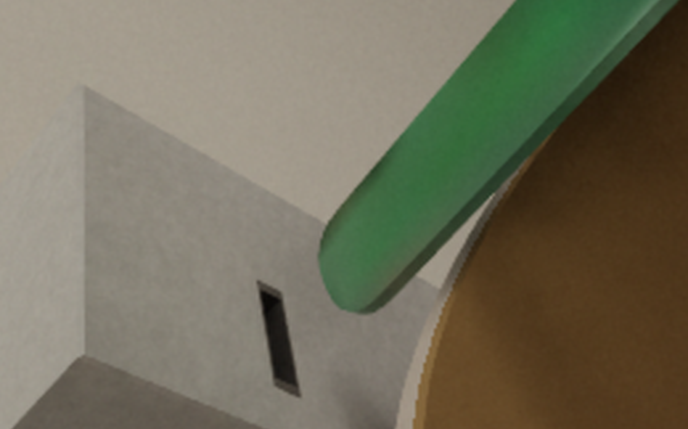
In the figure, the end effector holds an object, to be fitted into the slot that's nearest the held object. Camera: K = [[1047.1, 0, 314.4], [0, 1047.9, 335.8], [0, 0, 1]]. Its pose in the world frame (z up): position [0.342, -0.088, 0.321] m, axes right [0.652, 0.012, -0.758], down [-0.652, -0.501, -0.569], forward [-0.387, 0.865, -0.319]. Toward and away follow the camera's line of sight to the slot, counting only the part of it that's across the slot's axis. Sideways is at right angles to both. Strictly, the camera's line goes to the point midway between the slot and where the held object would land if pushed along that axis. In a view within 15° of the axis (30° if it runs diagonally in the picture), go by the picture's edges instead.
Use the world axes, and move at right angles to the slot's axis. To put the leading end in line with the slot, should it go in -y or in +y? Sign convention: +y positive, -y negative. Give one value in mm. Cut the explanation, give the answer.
-0.3
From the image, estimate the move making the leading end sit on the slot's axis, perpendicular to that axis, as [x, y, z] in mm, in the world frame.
[0.0, -0.3, 0.4]
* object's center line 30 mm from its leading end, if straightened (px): (530,102)
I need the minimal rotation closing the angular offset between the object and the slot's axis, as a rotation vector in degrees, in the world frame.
[1, 5, 3]
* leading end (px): (332,288)
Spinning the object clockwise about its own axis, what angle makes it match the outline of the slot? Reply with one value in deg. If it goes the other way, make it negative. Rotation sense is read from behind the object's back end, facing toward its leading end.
13
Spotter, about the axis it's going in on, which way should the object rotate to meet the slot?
Clockwise
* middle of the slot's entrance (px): (278,336)
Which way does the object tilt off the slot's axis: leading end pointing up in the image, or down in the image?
down
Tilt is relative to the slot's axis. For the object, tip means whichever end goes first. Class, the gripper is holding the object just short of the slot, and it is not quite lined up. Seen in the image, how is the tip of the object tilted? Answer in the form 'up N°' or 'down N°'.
down 4°
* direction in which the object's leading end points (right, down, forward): [-0.57, 0.61, 0.55]
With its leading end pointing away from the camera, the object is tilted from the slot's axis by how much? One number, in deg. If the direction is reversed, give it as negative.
5
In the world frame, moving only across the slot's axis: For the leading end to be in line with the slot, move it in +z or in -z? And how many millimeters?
+z, 0.4 mm
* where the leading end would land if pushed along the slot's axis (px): (280,336)
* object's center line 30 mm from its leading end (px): (510,91)
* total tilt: 6°
